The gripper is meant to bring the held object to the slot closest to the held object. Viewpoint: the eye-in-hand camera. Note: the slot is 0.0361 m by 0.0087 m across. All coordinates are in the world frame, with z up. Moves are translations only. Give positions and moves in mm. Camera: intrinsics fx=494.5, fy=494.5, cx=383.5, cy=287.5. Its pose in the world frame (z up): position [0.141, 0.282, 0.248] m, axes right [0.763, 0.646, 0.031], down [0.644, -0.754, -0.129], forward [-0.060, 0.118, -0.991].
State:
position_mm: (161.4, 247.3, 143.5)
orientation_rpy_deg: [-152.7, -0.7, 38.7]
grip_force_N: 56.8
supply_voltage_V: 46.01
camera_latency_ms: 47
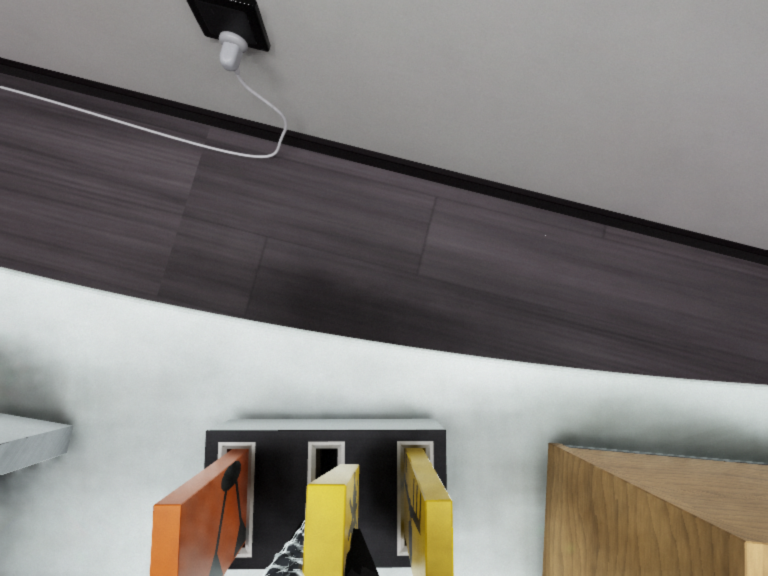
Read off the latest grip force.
56.8 N
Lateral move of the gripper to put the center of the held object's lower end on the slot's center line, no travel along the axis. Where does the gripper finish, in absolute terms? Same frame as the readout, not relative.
(153.6, 242.4, 143.5)
